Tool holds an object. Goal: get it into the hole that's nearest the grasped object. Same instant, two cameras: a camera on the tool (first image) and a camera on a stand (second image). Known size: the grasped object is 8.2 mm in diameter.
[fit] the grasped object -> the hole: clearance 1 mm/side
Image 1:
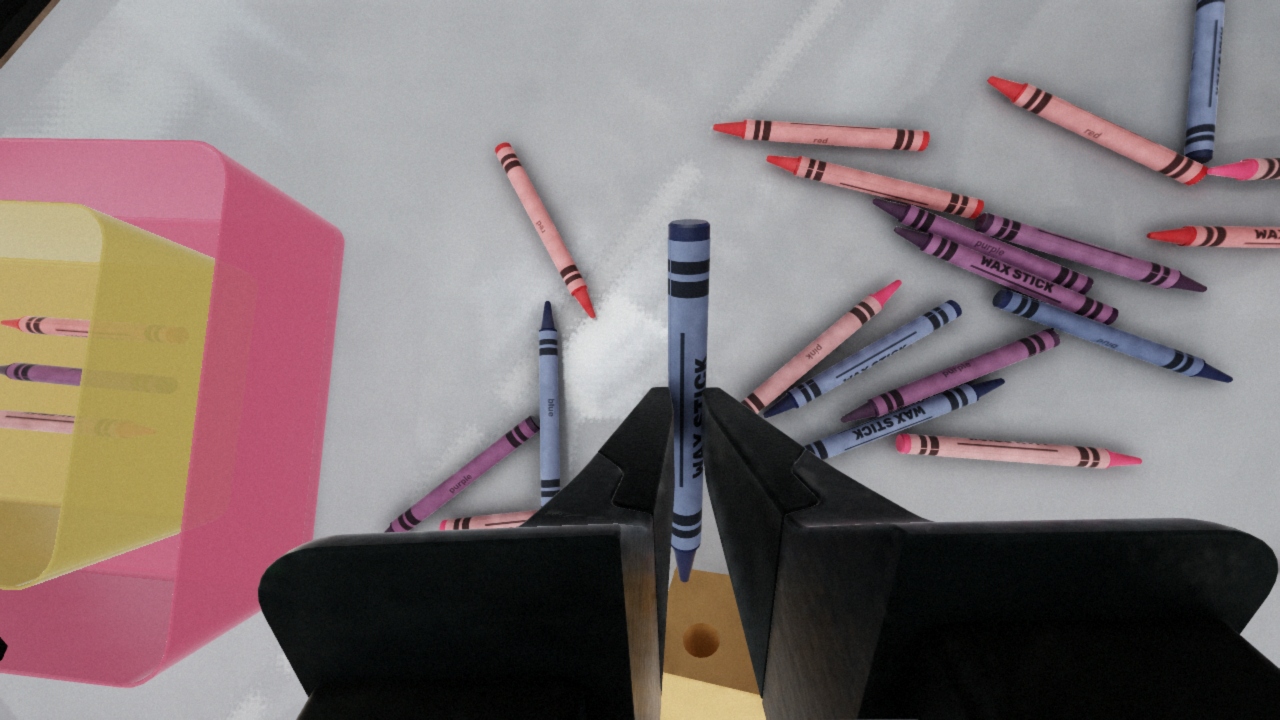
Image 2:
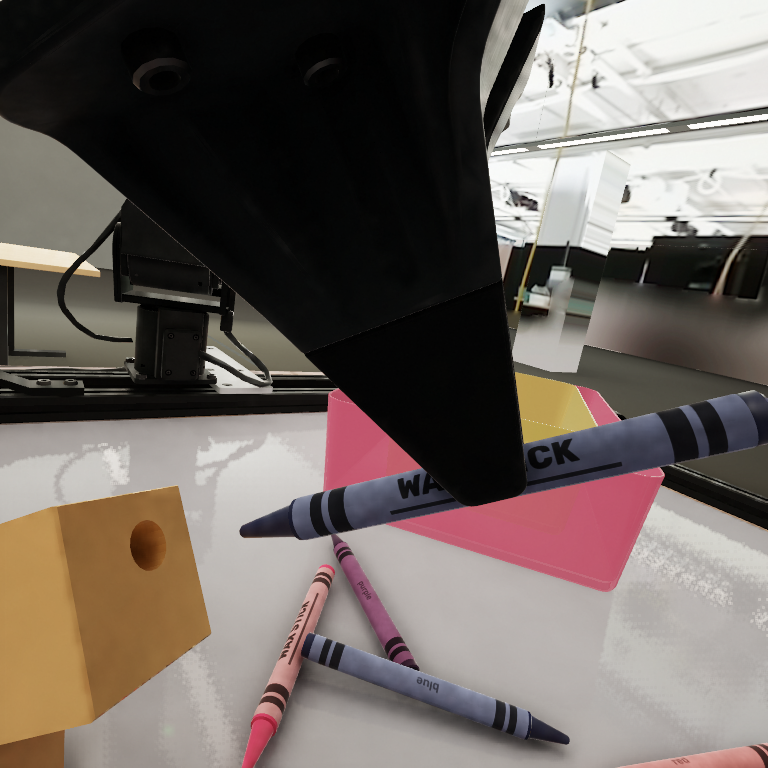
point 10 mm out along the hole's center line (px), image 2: (191, 532)
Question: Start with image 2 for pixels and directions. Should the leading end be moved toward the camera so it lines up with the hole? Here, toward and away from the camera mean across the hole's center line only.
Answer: yes
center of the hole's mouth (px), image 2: (148, 544)
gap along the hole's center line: 19.0 mm
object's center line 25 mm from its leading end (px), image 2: (351, 507)
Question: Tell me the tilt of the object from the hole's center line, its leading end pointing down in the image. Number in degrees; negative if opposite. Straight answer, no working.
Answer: -3
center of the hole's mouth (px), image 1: (701, 639)
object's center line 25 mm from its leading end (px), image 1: (685, 505)
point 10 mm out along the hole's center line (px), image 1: (697, 615)
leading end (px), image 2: (242, 531)
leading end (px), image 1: (684, 579)
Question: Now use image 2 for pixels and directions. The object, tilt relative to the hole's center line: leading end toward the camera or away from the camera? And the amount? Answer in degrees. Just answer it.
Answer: 7° away
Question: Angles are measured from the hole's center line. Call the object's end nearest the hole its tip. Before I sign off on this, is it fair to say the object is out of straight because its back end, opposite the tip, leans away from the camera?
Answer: No
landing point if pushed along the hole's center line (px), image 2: (162, 555)
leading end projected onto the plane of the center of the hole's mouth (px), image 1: (692, 627)
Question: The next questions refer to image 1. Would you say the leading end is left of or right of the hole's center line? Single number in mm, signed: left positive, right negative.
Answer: 1.9
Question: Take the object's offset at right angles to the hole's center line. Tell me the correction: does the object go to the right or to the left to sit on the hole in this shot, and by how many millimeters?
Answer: To the right, 1.9 millimeters
